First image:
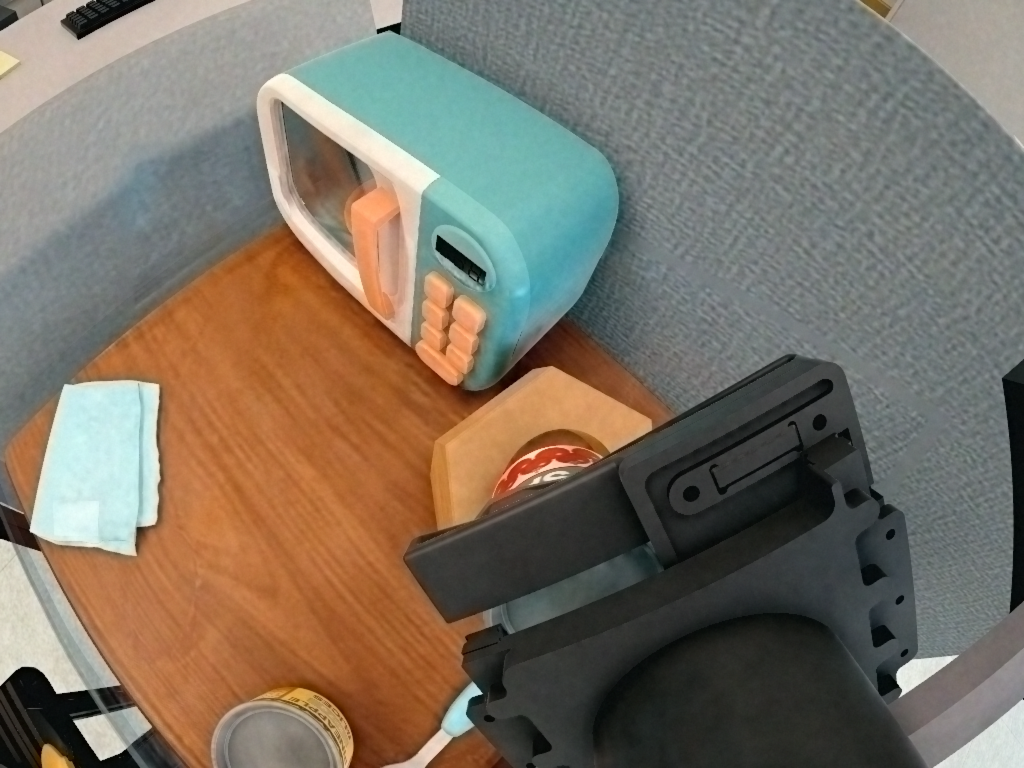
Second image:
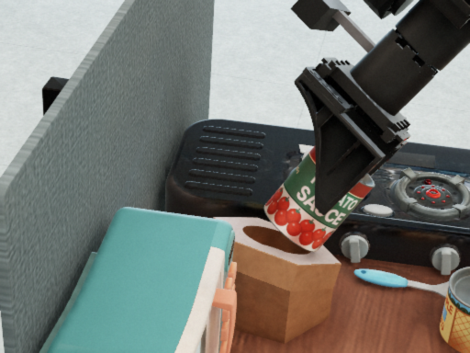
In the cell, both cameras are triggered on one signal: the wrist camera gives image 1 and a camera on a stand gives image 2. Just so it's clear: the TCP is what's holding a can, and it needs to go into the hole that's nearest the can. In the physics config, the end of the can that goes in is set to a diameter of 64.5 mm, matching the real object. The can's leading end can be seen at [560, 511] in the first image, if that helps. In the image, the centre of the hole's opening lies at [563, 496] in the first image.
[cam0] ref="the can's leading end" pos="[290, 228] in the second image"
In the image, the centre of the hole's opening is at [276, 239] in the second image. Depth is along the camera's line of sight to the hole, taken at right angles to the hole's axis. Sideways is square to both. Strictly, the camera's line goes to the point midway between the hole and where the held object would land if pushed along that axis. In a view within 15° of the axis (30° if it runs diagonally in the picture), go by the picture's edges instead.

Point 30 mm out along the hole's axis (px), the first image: [592, 507]
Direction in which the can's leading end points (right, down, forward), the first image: [-0.02, -0.16, 0.99]
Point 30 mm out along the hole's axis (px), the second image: [286, 210]
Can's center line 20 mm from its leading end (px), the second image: [304, 212]
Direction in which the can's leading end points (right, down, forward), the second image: [-0.61, 0.74, 0.27]
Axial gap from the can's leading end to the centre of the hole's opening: 15 mm
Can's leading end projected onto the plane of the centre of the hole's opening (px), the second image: [285, 243]
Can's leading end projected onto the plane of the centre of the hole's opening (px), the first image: [547, 505]
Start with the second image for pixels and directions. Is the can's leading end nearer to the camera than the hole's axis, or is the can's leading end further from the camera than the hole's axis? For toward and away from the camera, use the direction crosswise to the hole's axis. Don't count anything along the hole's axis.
Nearer
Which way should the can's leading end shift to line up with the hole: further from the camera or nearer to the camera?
Further
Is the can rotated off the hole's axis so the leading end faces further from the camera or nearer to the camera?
Further
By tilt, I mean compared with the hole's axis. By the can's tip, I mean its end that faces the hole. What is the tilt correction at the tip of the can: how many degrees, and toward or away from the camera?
4° toward the camera
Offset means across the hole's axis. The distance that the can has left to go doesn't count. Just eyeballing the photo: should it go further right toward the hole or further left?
It should go further left.
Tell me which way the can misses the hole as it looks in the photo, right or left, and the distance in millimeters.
Right, 9 millimeters
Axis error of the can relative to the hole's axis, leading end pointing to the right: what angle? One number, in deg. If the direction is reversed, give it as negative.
-21
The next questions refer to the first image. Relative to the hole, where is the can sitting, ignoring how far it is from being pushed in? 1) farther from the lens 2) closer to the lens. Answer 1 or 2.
2
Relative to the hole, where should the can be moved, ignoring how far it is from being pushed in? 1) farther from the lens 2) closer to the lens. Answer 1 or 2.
1
